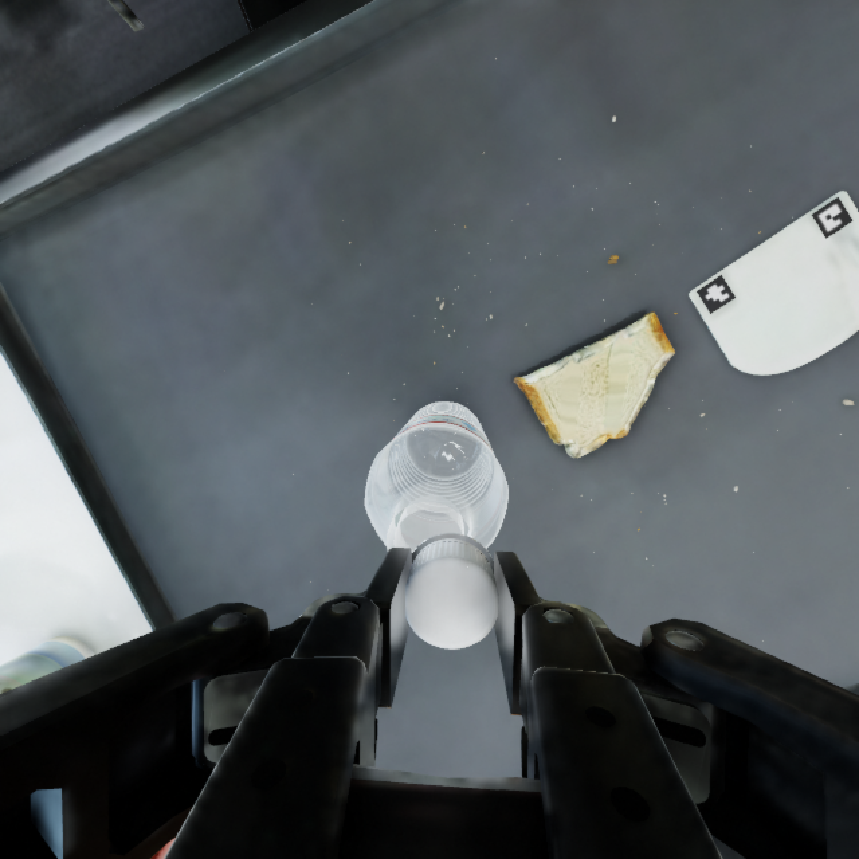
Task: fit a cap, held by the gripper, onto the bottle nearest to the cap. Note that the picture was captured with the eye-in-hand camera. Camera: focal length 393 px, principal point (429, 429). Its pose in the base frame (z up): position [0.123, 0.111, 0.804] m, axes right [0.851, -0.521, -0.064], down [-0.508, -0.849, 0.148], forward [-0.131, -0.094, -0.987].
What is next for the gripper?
Swing the cap's back end 4° away from the camera, pivoting on its leading end. Move the cap 7.5 mm left and 7.6 mm toward the camera. Then slide it straight on.

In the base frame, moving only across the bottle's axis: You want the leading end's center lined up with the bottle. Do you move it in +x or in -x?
-x

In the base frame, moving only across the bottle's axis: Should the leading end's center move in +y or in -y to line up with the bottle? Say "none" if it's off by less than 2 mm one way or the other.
+y

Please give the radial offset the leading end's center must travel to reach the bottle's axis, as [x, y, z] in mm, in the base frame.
[-1.7, 10.5, 0.0]

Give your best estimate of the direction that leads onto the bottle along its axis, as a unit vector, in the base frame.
[0.00, 0.00, -1.00]

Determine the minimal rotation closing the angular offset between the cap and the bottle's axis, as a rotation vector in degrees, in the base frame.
[3, -2, 0]

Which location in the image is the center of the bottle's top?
(429, 543)

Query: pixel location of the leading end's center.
(451, 576)

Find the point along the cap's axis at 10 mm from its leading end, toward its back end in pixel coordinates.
(450, 592)

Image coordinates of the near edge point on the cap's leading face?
(454, 532)

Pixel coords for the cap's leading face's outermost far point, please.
(447, 619)

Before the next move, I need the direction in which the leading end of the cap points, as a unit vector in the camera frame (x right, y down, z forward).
[0.06, -0.08, 0.99]

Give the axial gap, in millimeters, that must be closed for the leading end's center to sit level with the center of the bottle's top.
4.7 mm

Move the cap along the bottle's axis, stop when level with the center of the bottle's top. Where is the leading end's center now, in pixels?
(451, 568)
